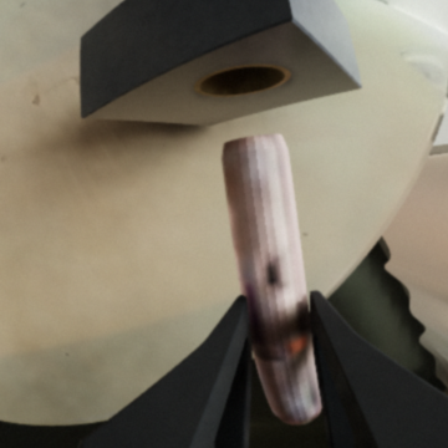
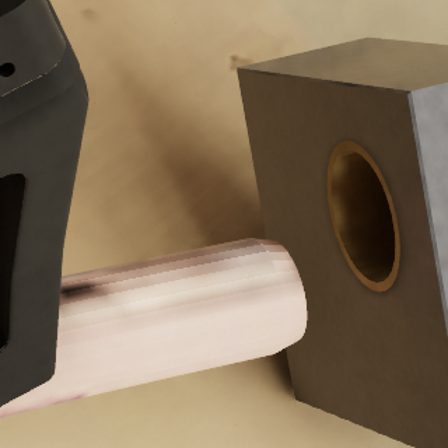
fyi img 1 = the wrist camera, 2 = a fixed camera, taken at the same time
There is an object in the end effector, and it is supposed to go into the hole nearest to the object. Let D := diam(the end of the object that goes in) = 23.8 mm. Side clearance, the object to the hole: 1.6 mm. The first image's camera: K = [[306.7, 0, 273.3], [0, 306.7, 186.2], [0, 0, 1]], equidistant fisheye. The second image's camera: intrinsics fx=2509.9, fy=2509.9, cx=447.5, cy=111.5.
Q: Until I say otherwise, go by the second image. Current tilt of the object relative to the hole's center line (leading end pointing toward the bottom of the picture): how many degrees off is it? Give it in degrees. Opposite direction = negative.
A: 1
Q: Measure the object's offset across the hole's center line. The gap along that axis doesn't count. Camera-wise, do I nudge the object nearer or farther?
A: nearer
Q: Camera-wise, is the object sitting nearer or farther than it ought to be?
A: farther
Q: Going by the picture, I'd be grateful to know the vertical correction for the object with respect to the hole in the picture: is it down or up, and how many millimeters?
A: Up, 10.0 mm
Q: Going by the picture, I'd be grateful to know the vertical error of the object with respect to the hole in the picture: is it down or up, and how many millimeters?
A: Down, 10.0 mm
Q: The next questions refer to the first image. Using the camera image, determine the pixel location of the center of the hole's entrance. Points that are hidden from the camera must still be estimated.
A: [242, 82]
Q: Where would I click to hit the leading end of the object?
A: [252, 139]
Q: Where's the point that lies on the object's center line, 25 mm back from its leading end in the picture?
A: [263, 210]
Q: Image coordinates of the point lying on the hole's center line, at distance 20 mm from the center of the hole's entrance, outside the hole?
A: [251, 144]
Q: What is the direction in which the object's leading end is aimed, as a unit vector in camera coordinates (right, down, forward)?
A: [-0.15, -0.99, -0.03]
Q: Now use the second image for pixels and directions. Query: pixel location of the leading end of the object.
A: [283, 290]
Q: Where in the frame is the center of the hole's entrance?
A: [362, 216]
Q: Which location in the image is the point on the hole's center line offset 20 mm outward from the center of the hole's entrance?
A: [272, 240]
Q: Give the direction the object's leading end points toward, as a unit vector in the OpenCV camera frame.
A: [0.86, -0.21, 0.46]
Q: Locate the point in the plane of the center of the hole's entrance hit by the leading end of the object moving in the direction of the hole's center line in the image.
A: [358, 269]
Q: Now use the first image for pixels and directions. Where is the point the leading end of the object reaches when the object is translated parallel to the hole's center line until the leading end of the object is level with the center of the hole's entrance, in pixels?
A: [245, 93]
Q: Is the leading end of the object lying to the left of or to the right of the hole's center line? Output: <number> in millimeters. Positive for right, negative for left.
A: 0.5
